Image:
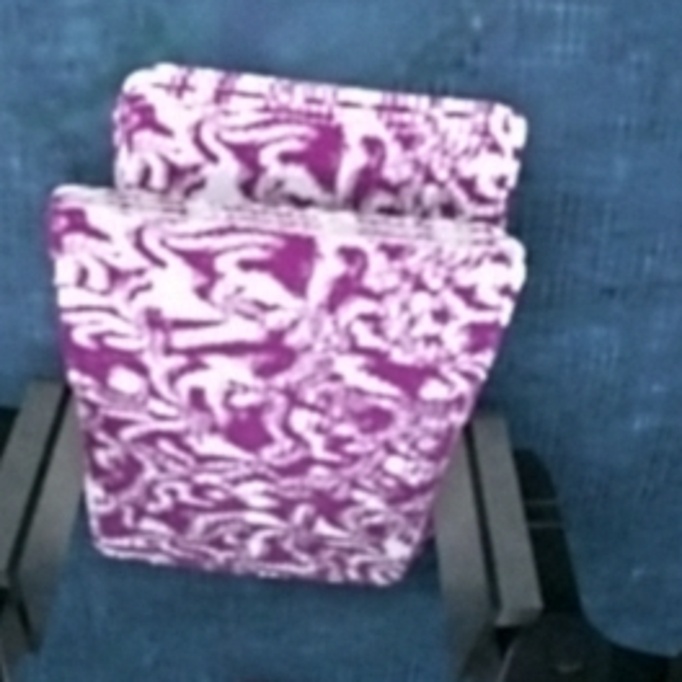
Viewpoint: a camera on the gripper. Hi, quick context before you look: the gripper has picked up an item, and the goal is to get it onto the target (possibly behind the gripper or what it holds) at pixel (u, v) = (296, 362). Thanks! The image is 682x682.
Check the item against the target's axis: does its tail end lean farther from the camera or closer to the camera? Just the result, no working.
farther

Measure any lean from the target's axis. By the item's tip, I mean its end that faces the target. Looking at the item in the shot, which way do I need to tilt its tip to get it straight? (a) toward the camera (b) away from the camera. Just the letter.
b

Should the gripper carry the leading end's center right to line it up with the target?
yes

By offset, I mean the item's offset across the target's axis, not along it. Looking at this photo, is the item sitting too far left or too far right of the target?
It's sitting too far left.

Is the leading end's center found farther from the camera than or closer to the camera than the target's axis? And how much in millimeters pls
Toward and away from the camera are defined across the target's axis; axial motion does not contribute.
farther, 4.1 mm

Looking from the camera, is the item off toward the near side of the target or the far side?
Far side
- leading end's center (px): [264, 421]
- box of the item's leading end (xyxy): [48, 179, 515, 562]
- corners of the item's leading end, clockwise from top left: [48, 179], [515, 221], [406, 562], [103, 534]
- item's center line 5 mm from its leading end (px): [261, 446]
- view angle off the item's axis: 53°
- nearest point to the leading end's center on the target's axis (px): [293, 403]
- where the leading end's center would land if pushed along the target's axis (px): [269, 379]
